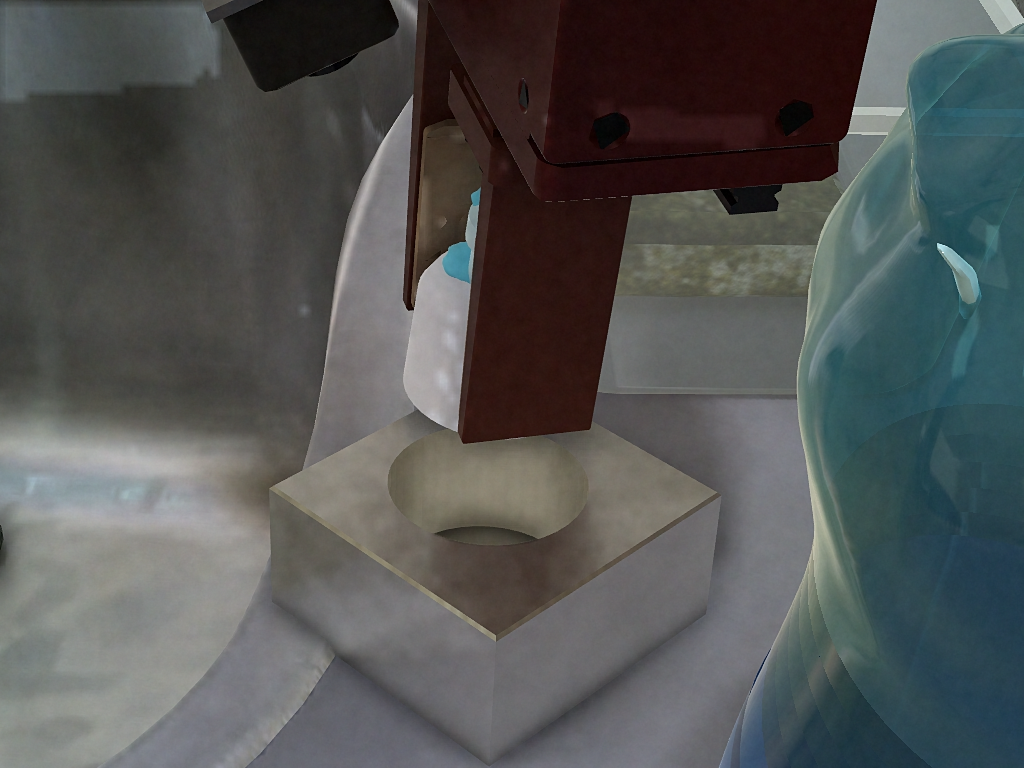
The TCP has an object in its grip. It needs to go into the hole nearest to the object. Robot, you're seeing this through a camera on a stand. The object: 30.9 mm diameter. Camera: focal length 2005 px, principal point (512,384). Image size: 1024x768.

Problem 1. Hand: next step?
Swing the object's upper end 6.1° left and 2.2° farther from the camera, pivoting on its lower end. Move the object 25.6 mm closer to the camera. Then push it straight in.
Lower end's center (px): (486,387)
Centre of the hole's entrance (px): (488,482)
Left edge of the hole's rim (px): (387,477)
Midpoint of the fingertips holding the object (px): (493,358)
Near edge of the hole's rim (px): (485,545)
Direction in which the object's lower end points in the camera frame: [-0.15, 0.80, 0.58]
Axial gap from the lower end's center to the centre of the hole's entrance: 2.9 mm
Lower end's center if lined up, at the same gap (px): (489,469)
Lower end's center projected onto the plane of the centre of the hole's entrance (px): (486,400)
